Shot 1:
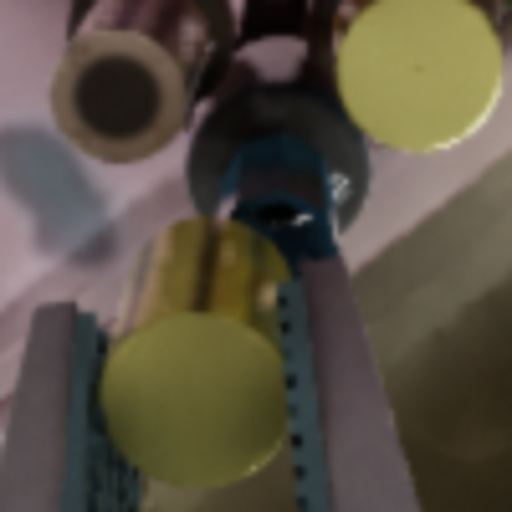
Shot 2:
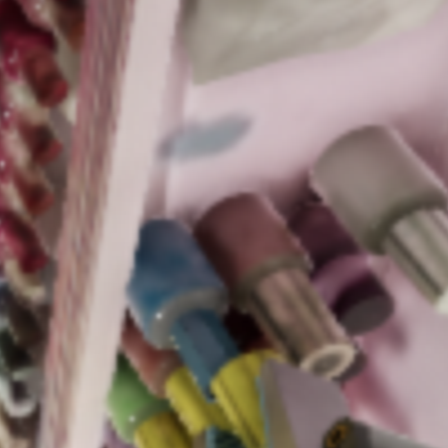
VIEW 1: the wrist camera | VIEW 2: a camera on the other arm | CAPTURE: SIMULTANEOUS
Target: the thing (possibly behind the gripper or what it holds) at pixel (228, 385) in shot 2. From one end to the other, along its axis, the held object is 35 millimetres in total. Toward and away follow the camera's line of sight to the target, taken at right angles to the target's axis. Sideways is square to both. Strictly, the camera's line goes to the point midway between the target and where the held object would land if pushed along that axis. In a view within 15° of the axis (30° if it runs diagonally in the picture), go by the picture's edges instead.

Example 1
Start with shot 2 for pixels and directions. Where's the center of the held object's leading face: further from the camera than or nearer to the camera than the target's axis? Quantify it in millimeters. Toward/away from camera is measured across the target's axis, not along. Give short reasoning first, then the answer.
Shot 2: leading end at (246, 374), target at (228, 385)
Shot 1: leading end at (209, 294), target at (276, 251)
Let g be the gap along the axis, d the offset away from shot 2's camera, and s the offset to the right in shot 2
s ≈ 6.0 mm
In shot 2 it looks -0.5 mm out along the axis: 0.78 g + 0.62 d = -0.5
In shot 1 it looks 5.7 mm out along the axis: 0.31 g - 0.88 d - 0.36 s = 5.7
Solving: g = 5.0 mm, d = -7.2 mm
So: nearer, 7.2 mm

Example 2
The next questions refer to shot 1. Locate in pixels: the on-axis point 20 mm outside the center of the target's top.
(275, 304)

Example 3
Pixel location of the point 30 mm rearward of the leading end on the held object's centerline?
(199, 385)

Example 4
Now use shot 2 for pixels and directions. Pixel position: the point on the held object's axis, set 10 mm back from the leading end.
(258, 394)

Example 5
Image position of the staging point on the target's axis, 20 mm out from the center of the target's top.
(251, 425)

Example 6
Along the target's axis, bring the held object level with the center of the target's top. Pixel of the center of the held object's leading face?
(240, 364)

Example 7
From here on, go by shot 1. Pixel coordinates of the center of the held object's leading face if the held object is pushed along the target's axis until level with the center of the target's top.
(211, 281)

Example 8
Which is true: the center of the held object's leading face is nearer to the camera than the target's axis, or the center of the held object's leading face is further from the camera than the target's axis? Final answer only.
further

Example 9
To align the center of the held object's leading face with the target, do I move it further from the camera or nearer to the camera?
nearer

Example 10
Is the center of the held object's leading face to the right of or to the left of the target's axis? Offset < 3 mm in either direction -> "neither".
left

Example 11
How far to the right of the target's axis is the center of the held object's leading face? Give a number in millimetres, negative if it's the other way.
-8.0
